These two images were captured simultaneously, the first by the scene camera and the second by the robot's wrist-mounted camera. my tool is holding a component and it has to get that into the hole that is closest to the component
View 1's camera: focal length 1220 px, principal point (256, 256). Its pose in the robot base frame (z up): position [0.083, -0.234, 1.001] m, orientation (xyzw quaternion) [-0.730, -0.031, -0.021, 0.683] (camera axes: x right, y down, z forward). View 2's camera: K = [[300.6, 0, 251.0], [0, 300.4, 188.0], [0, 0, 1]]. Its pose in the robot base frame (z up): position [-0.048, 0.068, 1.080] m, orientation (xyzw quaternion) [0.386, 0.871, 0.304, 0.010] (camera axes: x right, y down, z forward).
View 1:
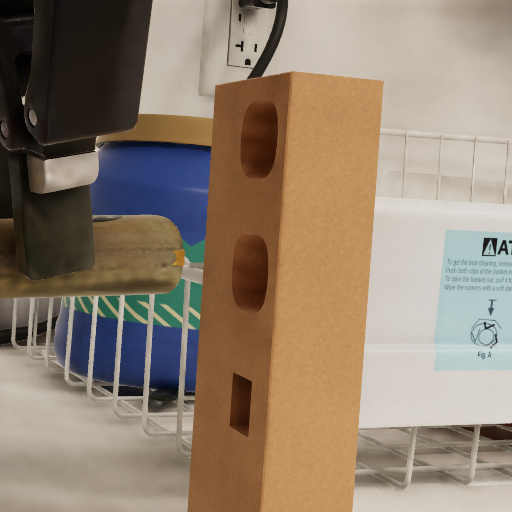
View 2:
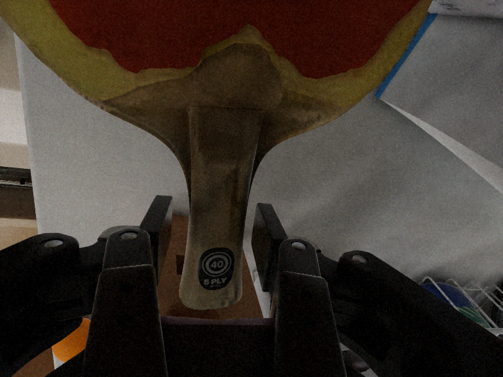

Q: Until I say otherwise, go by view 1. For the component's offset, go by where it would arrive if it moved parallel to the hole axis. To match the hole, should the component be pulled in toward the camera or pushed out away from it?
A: Pushed out
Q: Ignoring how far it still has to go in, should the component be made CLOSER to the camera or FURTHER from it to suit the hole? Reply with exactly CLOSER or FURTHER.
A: FURTHER
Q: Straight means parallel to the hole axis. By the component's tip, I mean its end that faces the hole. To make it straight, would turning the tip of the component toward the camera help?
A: Yes
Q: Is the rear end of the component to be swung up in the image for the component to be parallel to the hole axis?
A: yes
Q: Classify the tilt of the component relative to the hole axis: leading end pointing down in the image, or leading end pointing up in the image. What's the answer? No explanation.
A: up
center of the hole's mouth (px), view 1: (249, 272)
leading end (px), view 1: (157, 254)
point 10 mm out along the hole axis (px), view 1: (221, 271)
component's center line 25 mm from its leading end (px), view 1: (90, 255)
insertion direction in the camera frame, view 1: [0.93, 0.04, 0.36]
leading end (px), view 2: (210, 291)
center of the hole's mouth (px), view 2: (194, 321)
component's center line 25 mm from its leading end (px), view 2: (214, 256)
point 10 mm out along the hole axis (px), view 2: (199, 311)
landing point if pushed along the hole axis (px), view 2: (191, 329)
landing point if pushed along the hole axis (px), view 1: (252, 258)
